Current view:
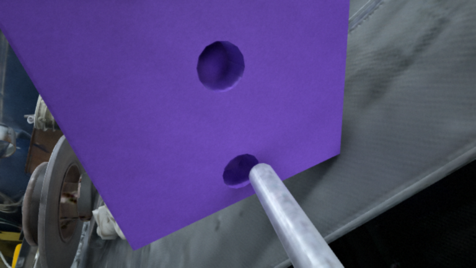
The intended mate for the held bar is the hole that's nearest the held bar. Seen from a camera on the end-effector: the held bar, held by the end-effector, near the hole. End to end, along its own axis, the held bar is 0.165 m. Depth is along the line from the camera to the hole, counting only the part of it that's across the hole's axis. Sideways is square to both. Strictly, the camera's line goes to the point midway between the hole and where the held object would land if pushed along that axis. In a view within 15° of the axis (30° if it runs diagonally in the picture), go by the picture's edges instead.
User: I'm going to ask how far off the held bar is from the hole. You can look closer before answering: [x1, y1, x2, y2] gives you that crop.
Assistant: [200, 120, 340, 260]
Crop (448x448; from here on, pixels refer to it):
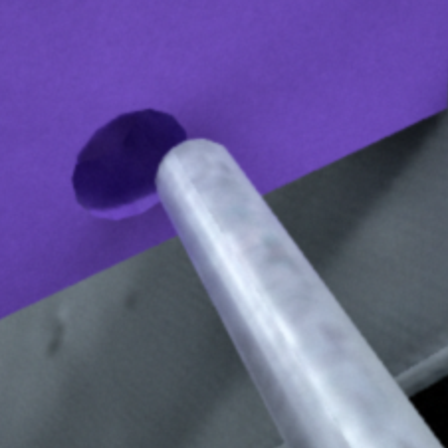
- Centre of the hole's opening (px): (132, 165)
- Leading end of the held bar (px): (191, 169)
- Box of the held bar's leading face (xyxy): [151, 133, 229, 204]
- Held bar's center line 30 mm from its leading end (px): (313, 374)
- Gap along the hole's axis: 6.0 mm
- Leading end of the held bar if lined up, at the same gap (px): (155, 194)
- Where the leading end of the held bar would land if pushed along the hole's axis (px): (166, 142)

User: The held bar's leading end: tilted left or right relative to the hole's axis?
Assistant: Right

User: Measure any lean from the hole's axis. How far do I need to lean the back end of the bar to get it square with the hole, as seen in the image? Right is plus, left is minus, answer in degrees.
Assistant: 8°

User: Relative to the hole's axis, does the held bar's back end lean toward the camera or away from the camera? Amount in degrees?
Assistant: Toward, 9°

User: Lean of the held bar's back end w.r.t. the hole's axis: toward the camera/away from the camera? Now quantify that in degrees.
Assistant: Toward, 9°

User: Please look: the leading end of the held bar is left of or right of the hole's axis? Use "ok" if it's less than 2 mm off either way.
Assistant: Right

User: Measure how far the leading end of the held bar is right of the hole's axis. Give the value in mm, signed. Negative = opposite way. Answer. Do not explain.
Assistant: 4.7
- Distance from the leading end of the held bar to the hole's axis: 4.8 mm
